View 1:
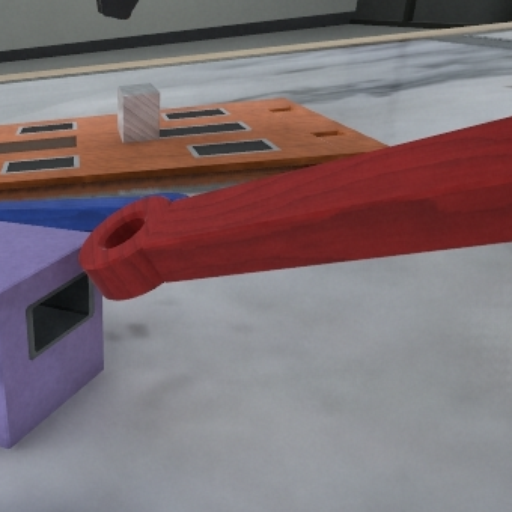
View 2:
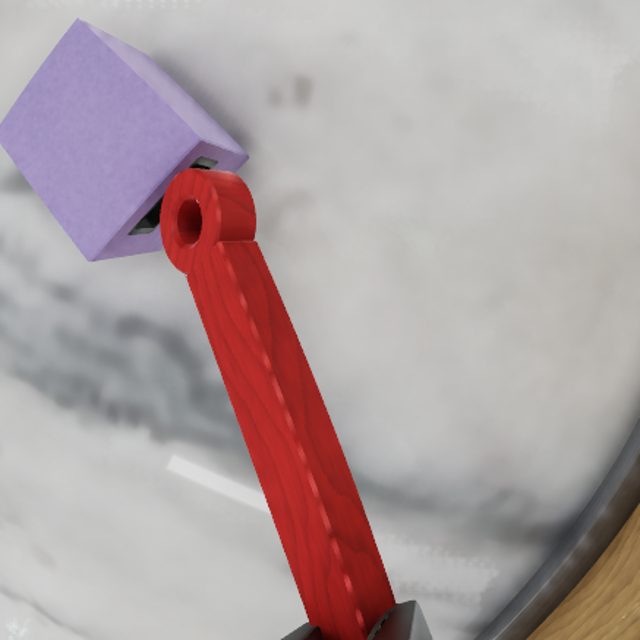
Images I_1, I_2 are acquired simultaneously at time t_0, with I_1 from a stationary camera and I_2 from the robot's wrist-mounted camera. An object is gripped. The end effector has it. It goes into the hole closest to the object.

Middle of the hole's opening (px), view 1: [62, 311]
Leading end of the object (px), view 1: [97, 255]
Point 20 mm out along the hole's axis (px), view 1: [143, 329]
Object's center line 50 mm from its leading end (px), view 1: [318, 214]
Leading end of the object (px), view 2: [189, 181]
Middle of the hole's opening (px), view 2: [173, 197]
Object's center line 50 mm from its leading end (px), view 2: [274, 398]
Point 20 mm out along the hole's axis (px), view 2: [225, 257]
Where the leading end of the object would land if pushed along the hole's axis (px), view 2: [177, 168]
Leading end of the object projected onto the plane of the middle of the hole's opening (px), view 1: [82, 252]
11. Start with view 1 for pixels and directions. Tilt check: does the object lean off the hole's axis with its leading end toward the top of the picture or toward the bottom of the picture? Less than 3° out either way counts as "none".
Down
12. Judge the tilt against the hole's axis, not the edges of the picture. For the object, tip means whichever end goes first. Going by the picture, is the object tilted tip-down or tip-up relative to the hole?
tip-down
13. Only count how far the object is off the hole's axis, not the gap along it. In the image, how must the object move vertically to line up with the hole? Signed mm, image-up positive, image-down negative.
-14 mm
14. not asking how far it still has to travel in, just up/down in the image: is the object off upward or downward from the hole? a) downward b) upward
b
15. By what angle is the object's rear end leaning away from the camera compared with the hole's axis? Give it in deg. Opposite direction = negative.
-19.1
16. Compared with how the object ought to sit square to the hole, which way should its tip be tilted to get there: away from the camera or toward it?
Toward it
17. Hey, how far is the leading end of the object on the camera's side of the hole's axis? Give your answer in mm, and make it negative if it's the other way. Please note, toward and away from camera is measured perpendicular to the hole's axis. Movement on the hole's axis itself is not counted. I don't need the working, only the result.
-3
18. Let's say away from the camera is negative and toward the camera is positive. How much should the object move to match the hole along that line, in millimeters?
+3 mm
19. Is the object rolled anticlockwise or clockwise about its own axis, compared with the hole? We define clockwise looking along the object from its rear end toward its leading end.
Anticlockwise
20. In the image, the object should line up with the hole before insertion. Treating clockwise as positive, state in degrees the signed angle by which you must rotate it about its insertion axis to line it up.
+24.3°
